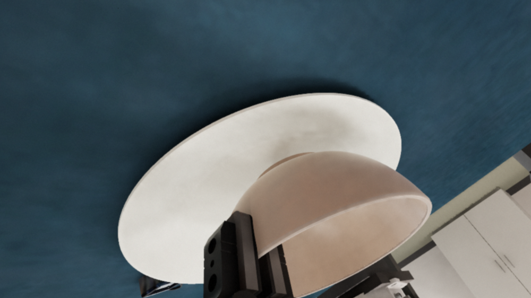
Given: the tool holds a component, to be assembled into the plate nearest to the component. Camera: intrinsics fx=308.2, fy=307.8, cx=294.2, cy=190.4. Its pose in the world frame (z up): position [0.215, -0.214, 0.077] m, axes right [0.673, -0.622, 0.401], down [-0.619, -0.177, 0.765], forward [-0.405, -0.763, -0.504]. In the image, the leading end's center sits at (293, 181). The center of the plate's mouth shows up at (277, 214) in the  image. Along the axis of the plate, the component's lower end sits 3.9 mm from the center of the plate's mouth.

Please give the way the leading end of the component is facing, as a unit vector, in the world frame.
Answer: [0.04, 0.00, -1.00]
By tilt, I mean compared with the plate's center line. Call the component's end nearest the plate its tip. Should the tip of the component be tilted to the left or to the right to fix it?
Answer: The tip should be tilted to the left.
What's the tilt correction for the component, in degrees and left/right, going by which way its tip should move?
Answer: 2° left
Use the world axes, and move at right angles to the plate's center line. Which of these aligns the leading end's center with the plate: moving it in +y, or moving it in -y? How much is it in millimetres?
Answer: 22.3 mm -y
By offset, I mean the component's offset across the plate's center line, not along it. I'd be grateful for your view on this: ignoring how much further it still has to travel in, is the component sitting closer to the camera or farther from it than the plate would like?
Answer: closer
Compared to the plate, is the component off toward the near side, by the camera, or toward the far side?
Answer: Toward the near side, 37.5 mm.
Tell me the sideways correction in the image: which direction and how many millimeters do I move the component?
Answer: Left, 19.4 mm
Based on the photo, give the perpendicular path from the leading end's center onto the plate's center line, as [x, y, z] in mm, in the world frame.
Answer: [-35.8, -22.3, 0.0]
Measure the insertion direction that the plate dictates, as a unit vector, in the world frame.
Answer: [0.00, 0.00, -1.00]
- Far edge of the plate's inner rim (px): (300, 253)
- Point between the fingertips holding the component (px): (244, 239)
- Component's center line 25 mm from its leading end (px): (308, 214)
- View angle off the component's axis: 59°
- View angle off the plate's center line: 62°
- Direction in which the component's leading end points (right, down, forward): [-0.38, -0.79, 0.49]
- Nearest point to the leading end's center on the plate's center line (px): (279, 218)
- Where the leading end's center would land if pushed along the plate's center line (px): (290, 177)
